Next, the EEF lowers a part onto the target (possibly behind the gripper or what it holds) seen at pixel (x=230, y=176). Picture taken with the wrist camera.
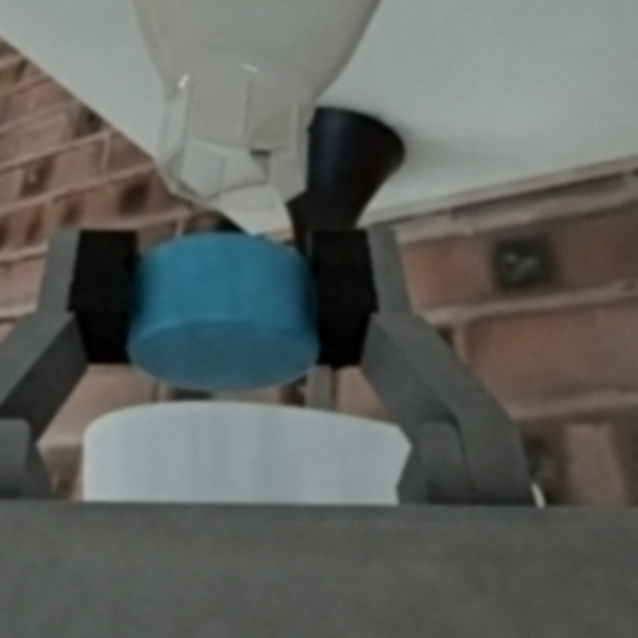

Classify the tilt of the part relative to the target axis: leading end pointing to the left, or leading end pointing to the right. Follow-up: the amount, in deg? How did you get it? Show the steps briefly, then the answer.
Leading end at (223, 274)
10 mm back along its center line: (222, 330)
If it were straight, that would be at (216, 331)
The difference has a component of 6.3 px to the right
At about 6.05 px/mm, that's 6.3 / 6.05 = 1.0 mm
Its rear end leans asin(1.0 / 10) = 6° that way, so its leading end points to the left
=> 6° left

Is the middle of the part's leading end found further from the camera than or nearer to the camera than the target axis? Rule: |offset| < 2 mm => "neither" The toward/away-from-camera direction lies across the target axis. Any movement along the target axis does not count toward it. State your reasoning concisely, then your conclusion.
Leading end at (223, 274), target at (230, 176)
Gap along the axis ≈ 10.4 mm
Pushed straight on, it lands at (229, 220)
Its miss has a component of 43.8 px further from the camera
Scale that way ≈ 2.81 px/mm
Offset = 43.8 / 2.81 = 15.6 mm
=> Further

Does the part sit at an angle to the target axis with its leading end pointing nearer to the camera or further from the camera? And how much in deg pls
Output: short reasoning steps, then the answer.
Leading end at (223, 274)
10 mm back along its center line: (222, 330)
If it were straight, that would be at (216, 331)
The difference has a component of 1.2 px nearer to the camera
At about 2.19 px/mm, that's 1.2 / 2.19 = 0.5 mm
Its rear end leans asin(0.5 / 10) = 3° that way, so its leading end points further from the camera
=> 3° further
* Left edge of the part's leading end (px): (133, 271)
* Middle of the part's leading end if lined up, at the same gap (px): (223, 233)
